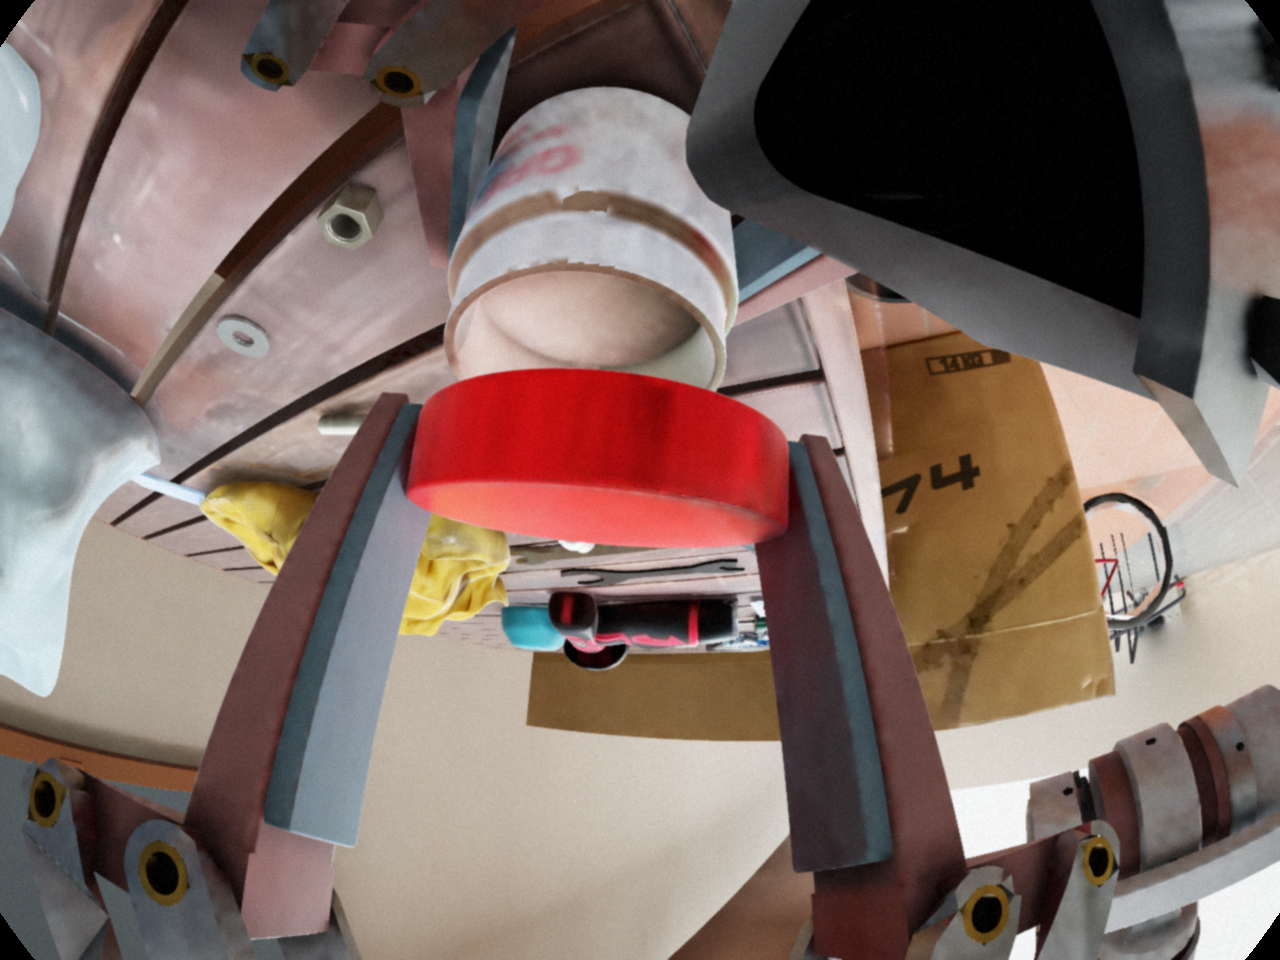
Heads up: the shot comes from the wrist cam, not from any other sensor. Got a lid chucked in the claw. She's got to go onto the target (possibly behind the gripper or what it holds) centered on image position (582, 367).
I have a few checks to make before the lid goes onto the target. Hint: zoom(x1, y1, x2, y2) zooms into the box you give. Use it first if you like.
zoom(330, 40, 960, 670)
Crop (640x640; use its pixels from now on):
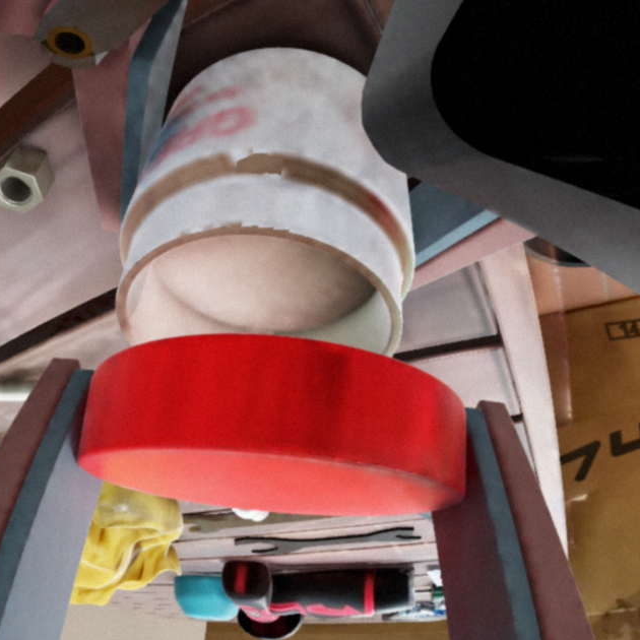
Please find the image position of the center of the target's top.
(256, 333)
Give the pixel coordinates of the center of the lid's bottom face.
(277, 411)
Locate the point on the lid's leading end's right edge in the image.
(452, 430)
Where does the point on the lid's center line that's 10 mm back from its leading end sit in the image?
(271, 476)
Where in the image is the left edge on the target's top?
(116, 322)
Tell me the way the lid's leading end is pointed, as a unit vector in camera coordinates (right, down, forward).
[0.07, -0.97, 0.23]
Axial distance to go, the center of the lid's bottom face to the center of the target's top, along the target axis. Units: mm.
17.9 mm
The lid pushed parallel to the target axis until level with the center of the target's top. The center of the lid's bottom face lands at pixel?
(285, 317)
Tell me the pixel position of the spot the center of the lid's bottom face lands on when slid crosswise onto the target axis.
(246, 424)
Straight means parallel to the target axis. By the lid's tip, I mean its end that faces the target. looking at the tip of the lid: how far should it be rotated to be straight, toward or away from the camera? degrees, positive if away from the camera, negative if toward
+11°
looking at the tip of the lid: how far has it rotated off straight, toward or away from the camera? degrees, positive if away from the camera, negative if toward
-11°
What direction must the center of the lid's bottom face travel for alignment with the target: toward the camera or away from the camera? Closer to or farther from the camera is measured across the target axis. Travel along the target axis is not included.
away
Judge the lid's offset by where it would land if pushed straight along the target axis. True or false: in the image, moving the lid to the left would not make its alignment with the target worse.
True
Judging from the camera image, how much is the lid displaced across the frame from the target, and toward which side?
4.6 mm toward the right
